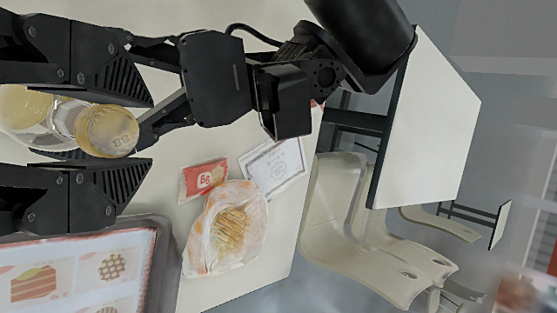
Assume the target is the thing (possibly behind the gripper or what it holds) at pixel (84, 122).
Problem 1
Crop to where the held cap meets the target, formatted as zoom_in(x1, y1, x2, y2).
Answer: zoom_in(30, 80, 150, 200)
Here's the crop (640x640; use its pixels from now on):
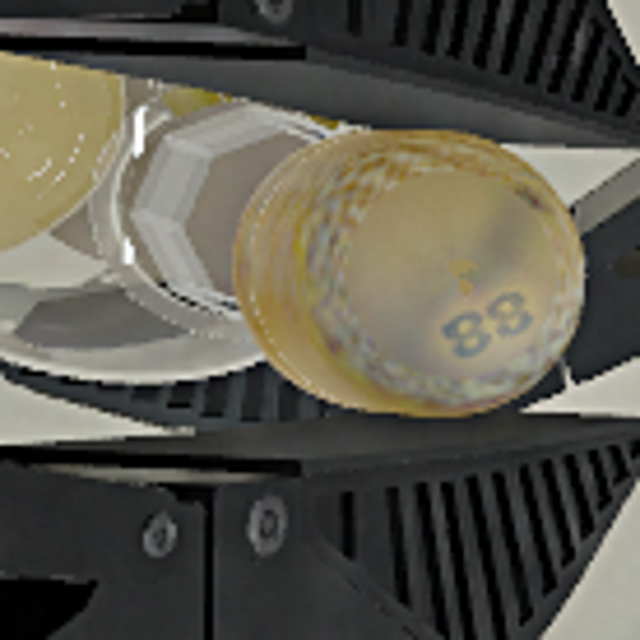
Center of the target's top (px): (293, 227)
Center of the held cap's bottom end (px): (383, 271)
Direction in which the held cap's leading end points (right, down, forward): [-0.78, -0.07, 0.62]
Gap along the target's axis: 18 mm
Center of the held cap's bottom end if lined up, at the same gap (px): (356, 248)
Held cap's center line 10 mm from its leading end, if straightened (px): (422, 285)
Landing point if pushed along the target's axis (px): (320, 249)
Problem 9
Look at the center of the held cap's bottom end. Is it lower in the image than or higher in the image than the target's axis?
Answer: Lower
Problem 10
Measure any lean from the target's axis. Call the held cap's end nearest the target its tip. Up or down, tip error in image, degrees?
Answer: Down 7°
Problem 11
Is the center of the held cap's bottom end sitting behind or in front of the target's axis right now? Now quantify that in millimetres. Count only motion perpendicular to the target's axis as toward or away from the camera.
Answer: 4 mm behind
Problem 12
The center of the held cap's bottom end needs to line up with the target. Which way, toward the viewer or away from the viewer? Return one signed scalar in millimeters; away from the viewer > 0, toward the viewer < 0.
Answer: -4
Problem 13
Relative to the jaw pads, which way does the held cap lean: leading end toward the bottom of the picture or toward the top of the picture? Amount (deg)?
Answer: 1° up
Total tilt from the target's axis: 7°
